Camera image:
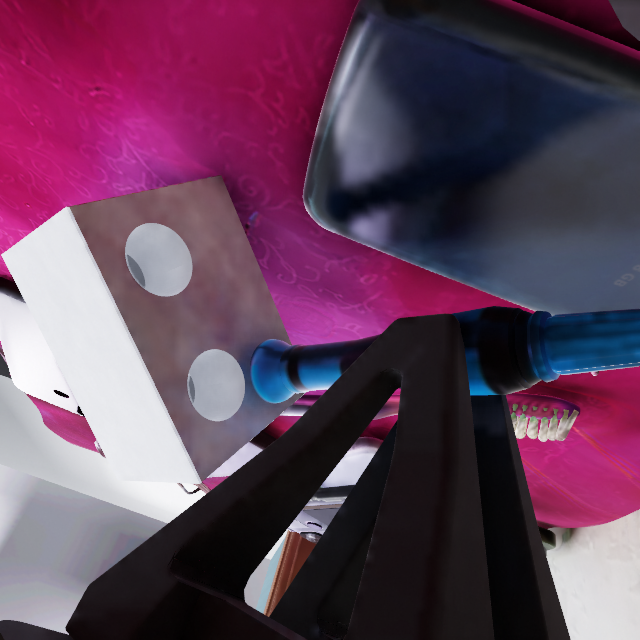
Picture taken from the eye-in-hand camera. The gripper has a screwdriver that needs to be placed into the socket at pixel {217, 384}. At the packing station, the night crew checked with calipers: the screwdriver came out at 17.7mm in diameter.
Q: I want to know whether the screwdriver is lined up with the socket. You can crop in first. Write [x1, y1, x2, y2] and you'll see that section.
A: [140, 230, 400, 490]
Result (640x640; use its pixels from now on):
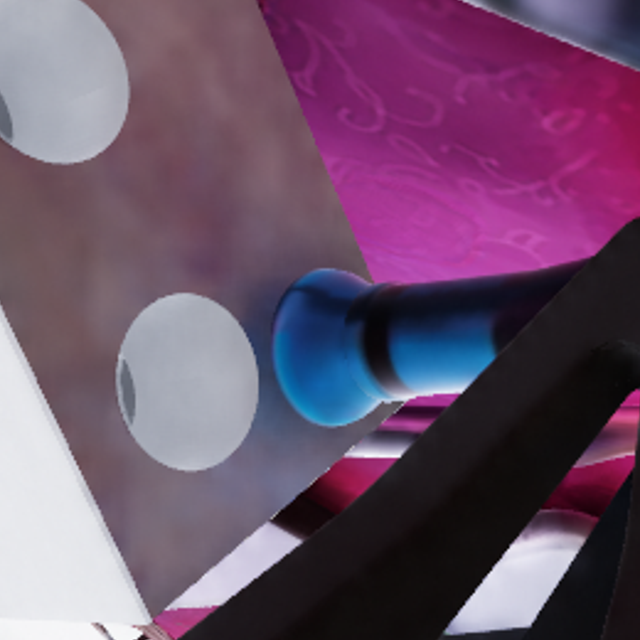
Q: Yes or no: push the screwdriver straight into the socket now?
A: No. Tilt the screwdriver's tail end 3° toward the top of the picture, pivoting on its leading end. Shift the screwdriver 1.3 mm toward the bottom of the picture and 15.9 mm nearer to the camera. Then push it straight in.
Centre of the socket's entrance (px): (191, 380)
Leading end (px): (326, 347)
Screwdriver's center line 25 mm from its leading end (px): (499, 331)
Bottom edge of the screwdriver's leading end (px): (335, 426)
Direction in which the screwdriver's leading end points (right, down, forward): [-0.75, 0.13, 0.65]
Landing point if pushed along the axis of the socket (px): (299, 351)
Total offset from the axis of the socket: 15.9 mm
